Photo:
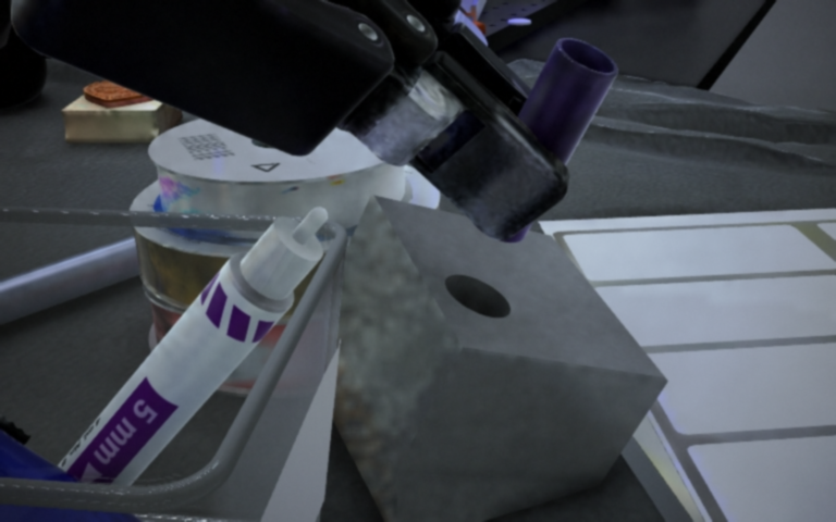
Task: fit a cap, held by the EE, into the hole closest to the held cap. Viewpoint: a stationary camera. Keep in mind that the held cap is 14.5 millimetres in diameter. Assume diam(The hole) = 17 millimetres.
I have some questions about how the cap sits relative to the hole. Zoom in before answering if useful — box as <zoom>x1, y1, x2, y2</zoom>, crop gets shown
<zoom>270, 10, 750, 490</zoom>
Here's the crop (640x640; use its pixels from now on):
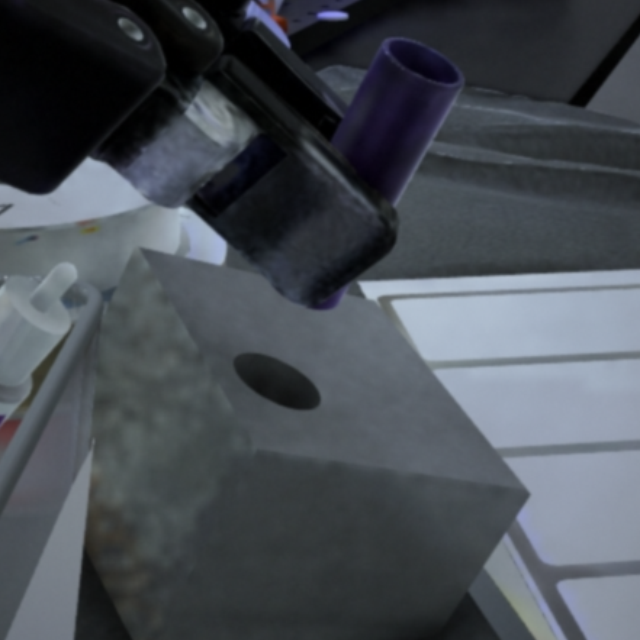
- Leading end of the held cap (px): (302, 283)

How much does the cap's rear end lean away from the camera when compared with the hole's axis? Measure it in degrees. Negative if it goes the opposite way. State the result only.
-10.0

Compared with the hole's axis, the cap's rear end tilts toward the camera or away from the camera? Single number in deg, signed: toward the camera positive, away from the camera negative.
10.0
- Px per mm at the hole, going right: 5.6
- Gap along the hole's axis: 18 mm
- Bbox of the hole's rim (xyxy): [233, 352, 320, 410]
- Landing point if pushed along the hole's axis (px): (258, 367)

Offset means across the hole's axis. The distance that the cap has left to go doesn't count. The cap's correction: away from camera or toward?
Toward the camera.

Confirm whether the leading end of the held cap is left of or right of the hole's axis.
Left

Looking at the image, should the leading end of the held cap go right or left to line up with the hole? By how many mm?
Right, 4 mm
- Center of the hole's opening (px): (277, 380)
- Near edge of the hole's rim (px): (267, 399)
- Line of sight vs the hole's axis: 65.0°
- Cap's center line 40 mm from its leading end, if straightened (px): (410, 76)
